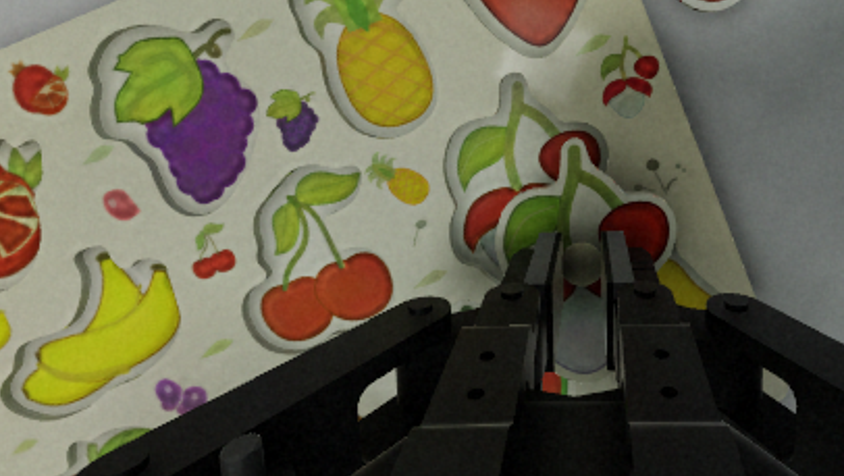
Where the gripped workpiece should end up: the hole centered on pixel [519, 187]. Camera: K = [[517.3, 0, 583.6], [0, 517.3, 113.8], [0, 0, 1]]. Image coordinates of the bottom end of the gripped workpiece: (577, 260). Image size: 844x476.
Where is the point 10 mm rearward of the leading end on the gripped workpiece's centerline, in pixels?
(577, 272)

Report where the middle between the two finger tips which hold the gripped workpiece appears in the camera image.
(581, 272)

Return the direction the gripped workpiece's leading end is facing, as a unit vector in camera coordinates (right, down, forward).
[0.01, -0.07, 1.00]

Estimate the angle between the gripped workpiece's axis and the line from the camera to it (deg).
20.0 degrees

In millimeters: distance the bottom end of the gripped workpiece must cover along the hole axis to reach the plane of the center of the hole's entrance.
Unclear when looking along the axis: roughly 14 to 33 mm. A look from the side would help.

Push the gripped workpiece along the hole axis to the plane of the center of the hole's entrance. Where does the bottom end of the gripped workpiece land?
(579, 241)

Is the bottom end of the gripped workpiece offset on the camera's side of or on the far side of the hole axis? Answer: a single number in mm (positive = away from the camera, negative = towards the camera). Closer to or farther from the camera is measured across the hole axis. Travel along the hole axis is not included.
12.3

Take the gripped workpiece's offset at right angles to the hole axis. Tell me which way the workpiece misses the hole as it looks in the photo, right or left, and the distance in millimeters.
Right, 26.0 millimeters

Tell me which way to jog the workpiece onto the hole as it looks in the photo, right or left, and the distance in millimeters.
Left, 26.0 millimeters
